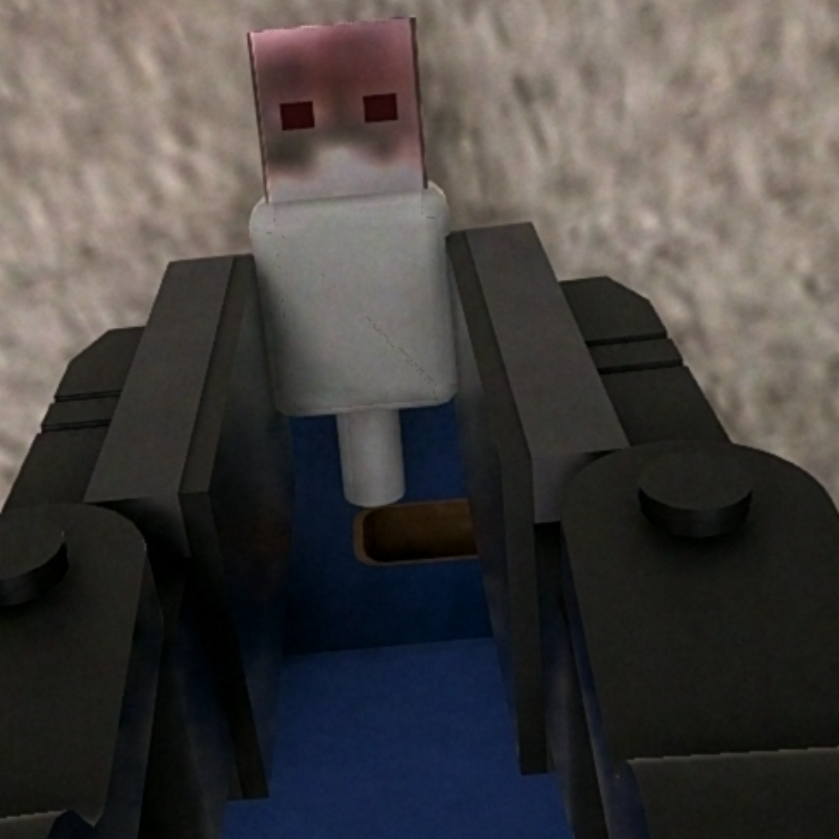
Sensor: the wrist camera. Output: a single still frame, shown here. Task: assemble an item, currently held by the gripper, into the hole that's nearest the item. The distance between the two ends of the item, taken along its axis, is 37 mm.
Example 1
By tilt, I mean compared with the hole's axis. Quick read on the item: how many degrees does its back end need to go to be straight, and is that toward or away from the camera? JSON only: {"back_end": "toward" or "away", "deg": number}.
{"back_end": "toward", "deg": 13}
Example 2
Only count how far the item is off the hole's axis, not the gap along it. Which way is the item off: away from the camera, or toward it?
toward
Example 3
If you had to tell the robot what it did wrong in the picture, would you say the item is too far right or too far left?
I'd say it's too far left.
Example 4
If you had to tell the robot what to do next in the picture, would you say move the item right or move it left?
I'd say move it right.
